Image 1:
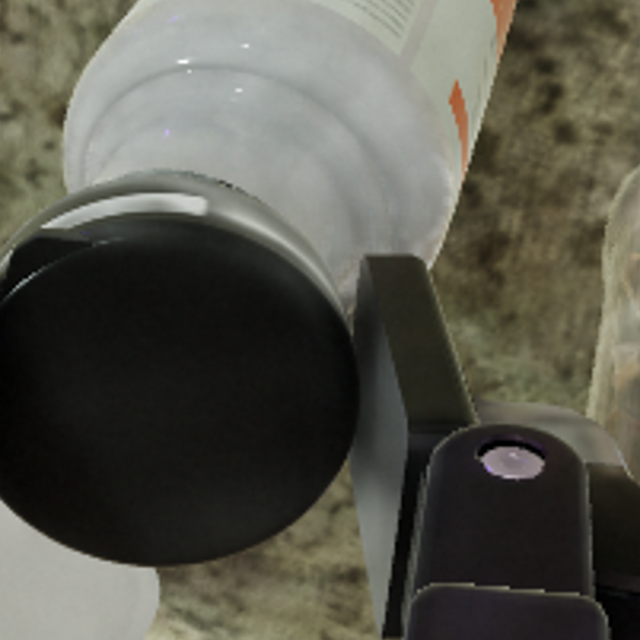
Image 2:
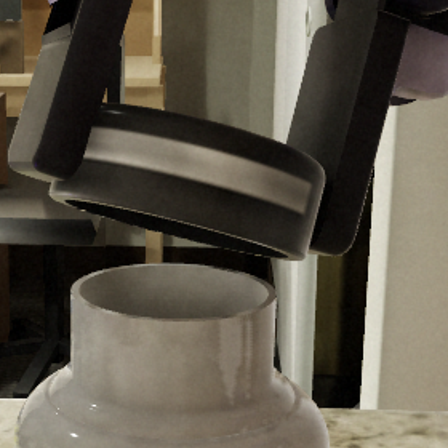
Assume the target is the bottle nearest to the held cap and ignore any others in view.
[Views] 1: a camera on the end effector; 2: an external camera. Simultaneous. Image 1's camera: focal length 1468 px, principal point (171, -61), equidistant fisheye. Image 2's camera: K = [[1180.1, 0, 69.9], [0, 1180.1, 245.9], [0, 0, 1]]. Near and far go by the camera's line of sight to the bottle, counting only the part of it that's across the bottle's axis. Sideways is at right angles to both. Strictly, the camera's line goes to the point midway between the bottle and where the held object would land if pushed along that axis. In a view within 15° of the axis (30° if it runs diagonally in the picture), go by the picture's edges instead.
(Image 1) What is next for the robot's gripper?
Swing the held cap's rear end 12 degrees left and 18 degrees away from the camera, pivoting on its leading end. Then slide it straight on.
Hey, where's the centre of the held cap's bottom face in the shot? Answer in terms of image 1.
(160, 346)
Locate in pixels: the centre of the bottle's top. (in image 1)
(189, 290)
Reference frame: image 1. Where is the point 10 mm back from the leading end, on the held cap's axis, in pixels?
(158, 392)
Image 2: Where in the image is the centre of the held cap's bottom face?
(175, 229)
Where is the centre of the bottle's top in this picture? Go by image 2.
(172, 290)
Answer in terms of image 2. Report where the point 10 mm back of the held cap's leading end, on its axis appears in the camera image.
(191, 165)
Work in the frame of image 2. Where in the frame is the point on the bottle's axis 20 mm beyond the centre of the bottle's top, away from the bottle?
(175, 162)
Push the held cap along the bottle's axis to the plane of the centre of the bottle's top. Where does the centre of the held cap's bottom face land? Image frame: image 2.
(174, 291)
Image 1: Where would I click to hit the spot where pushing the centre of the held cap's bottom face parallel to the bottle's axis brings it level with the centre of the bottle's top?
(189, 294)
